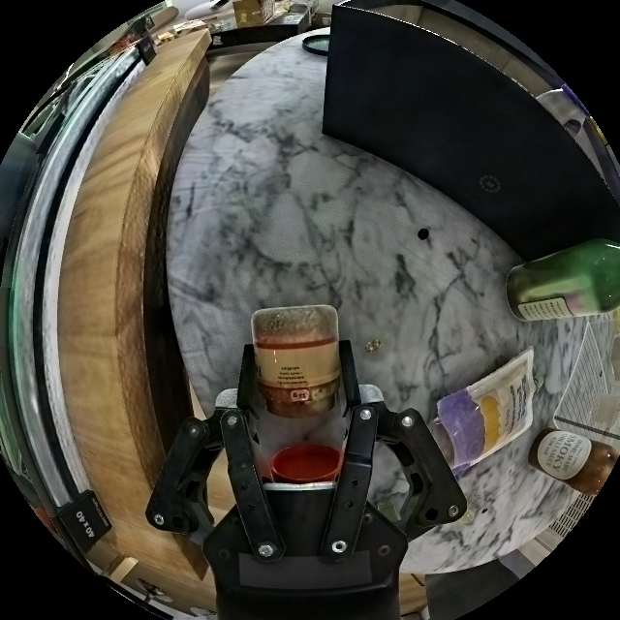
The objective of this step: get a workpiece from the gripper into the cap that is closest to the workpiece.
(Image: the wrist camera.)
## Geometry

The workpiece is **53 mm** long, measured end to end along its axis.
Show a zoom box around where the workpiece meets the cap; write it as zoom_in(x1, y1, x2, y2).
zoom_in(190, 290, 430, 530)
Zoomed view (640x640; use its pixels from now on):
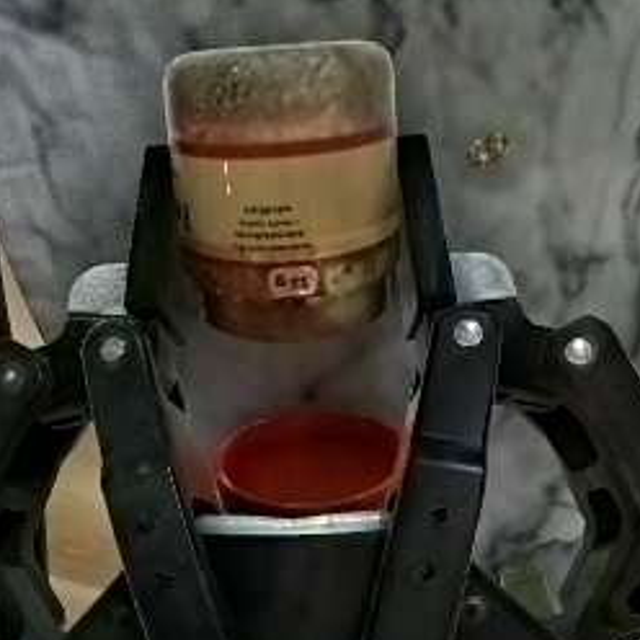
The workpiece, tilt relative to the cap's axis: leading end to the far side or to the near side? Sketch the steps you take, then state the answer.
If it were straight, the workpiece would be seen about 73° from end-on
It's seen about 66° from end-on
Its rear end leans 73 - 66 = 7° to the near side, so its leading end points to the far side
Answer: far side
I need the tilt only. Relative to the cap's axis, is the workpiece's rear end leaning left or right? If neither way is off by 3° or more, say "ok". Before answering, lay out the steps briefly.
Leading end at (295, 300)
50 mm back along its center line: (278, 62)
If it were straight, that would be at (277, 62)
The difference has a component of 0.6 px right
At about 4.97 px/mm, that's 0.6 / 4.97 = 0.1 mm
Its rear end leans asin(0.1 / 50) = 0° that way
Answer: ok
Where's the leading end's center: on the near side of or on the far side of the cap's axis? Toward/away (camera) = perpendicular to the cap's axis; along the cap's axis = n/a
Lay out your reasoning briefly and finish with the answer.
Leading end at (295, 300), cap at (311, 453)
Gap along the axis ≈ 36.3 mm
Pushed straight in, it lands at (308, 446)
Its miss has a component of 7.4 px to the far side
Scale that way ≈ 2.19 px/mm
Offset = 7.4 / 2.19 = 3.4 mm
Answer: far side
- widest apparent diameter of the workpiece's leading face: 189 px
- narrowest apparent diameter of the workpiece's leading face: 75 px
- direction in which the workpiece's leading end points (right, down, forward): [0.06, 1.00, 0.03]
